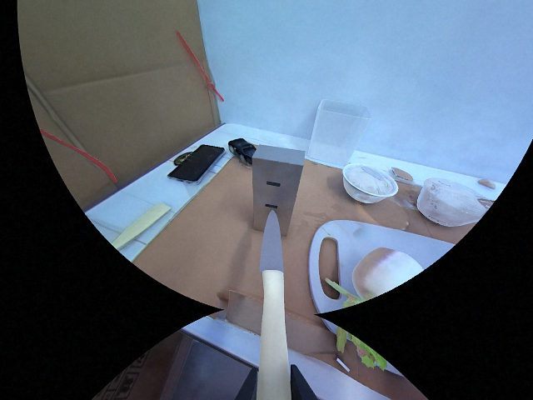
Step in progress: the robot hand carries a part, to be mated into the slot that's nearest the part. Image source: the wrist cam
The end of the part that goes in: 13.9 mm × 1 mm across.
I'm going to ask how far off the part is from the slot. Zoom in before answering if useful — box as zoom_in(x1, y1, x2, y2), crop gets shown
zoom_in(240, 170, 340, 270)
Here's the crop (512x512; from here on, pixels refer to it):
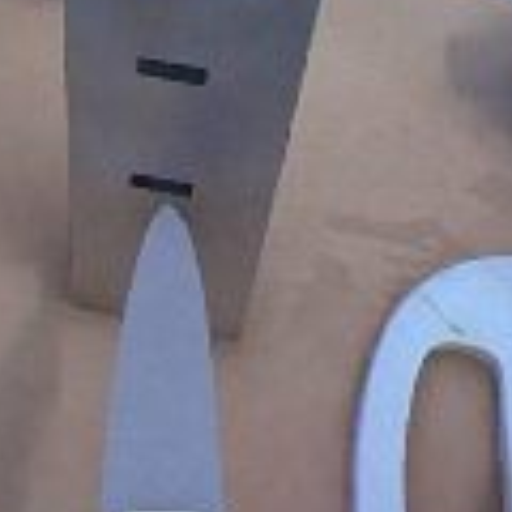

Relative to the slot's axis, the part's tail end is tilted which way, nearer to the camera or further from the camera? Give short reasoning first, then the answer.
If it were straight, the part would be seen about 49° from end-on
It's seen about 35° from end-on
Its tail end leans 49 - 35 = 14° nearer to the camera, so its leading end points further from the camera
So: Nearer

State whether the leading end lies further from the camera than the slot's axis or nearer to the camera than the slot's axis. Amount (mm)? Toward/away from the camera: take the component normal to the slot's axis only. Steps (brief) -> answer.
Leading end at (167, 206), slot at (160, 185)
Gap along the axis ≈ 5.1 mm
Pushed straight in, it lands at (171, 193)
Its miss has a component of 5.1 px further from the camera
Scale that way ≈ 2.35 px/mm
Offset = 5.1 / 2.35 = 2.2 mm
So: Further, 2.2 mm

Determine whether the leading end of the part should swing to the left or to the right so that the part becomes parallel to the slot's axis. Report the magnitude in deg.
Right, 8 deg

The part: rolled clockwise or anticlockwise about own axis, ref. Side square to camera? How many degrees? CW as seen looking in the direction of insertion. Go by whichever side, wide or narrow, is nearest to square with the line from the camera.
Can't tell exactly from this view: probably between 23 deg clockwise and 7 deg anticlockwise. A closer look or another angle would help.

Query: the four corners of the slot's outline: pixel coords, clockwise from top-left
(129, 172), (193, 184), (191, 198), (128, 185)

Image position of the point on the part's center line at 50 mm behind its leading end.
(166, 328)

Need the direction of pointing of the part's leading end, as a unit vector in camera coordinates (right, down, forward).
[0.04, -0.51, 0.86]
